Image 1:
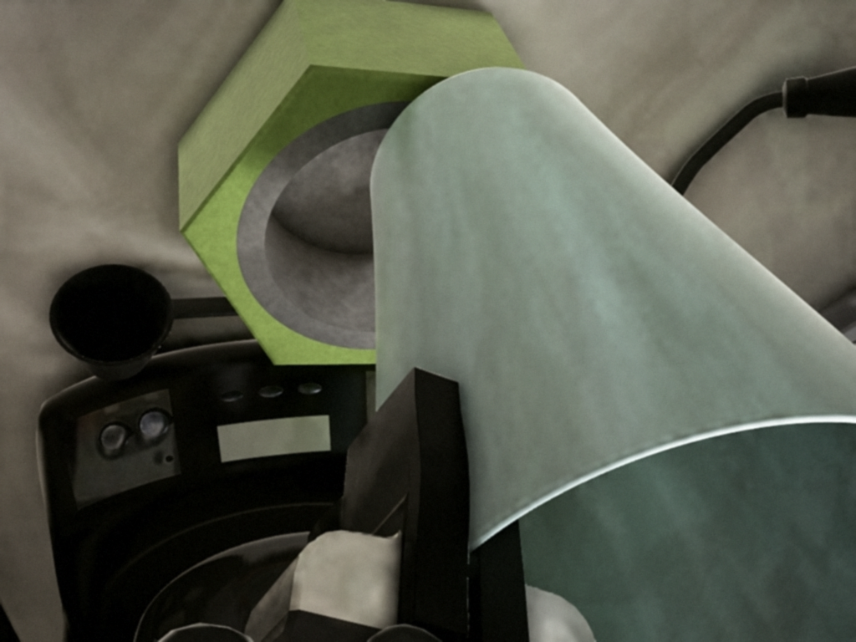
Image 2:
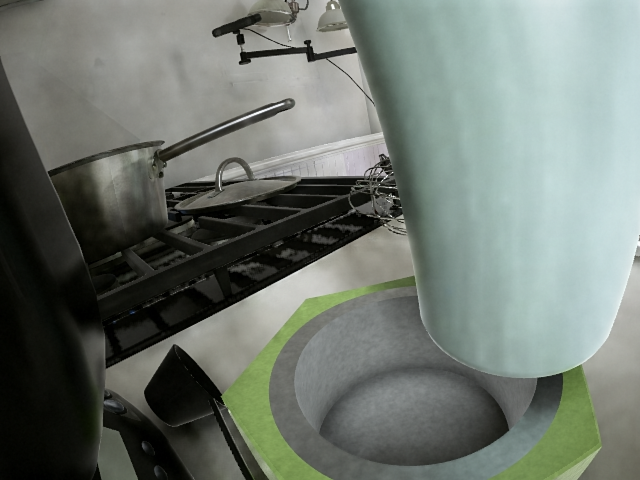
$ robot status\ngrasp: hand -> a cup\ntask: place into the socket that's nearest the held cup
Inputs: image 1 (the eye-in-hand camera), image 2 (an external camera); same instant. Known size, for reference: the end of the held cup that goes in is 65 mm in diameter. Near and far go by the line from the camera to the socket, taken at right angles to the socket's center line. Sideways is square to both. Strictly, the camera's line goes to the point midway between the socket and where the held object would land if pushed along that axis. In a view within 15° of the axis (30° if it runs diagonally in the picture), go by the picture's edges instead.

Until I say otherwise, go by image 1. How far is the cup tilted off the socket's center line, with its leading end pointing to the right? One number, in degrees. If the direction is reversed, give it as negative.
1
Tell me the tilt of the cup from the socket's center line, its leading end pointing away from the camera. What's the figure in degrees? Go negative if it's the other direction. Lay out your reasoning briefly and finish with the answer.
Leading end at [483, 171]
50 mm back along its center line: [537, 293]
If it were straight, that would be at [543, 301]
The difference has a component of 9.2 px nearer to the camera
At about 3.3 px/mm, that's 9.2 / 3.3 = 2.8 mm
Its back end leans asin(2.8 / 50) = 3° that way, so its leading end points further from the camera
=> 3
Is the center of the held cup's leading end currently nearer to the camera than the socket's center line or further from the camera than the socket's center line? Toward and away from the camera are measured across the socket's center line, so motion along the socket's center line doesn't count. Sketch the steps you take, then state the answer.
Image 1: leading end at [483, 171], socket at [392, 239]
Image 2: leading end at [515, 316], socket at [415, 358]
Let g be the gap along the axis, d the offset away from image 1's camera, and s the offset to the right in image 1
s ≈ 28.3 mm
In image 1 it looks -10.0 mm out along the axis: 0.63 g + 0.77 d - 0.07 s = -10.0
In image 2 it looks 9.8 mm out along the axis: 0.74 g - 0.66 d - 0.13 s = 9.8
Solving: g = 5.2 mm, d = -14.6 mm
=> Nearer
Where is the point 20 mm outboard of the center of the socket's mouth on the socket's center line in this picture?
[407, 287]
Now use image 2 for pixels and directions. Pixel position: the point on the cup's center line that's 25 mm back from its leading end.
[522, 234]
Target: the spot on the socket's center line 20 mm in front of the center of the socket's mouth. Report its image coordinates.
[414, 297]
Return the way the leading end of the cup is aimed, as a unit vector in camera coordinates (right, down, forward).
[0.16, 0.95, 0.27]
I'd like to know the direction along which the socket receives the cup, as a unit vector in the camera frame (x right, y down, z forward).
[0.17, 0.93, 0.33]
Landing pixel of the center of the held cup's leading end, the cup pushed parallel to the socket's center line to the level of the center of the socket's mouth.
[513, 331]
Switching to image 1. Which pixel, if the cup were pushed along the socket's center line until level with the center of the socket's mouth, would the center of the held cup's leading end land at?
[477, 159]
